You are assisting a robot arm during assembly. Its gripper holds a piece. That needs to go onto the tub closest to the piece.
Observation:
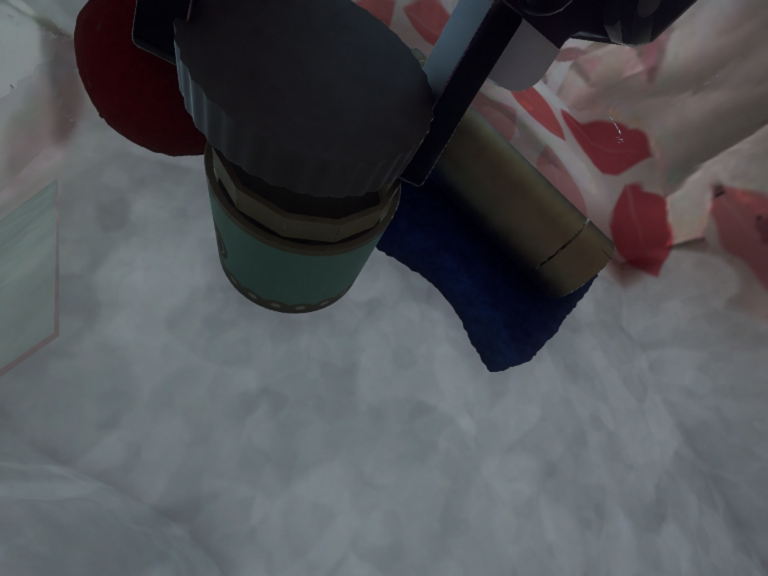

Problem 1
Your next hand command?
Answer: Tilt the piece's back end 3° to the left, pivoting on its lower end. Shift the piece 2.6 mm to the right and 4.2 mm toward the viewer. Then guide it straight on.
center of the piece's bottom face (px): (310, 102)
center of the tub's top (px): (315, 143)
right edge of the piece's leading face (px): (414, 139)
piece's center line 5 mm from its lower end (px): (315, 82)
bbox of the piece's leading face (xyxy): [179, 20, 414, 198]
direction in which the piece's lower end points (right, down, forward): [-0.36, 0.40, 0.84]
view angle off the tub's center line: 44°
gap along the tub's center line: 6.8 mm
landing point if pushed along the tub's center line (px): (306, 127)
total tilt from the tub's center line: 4°
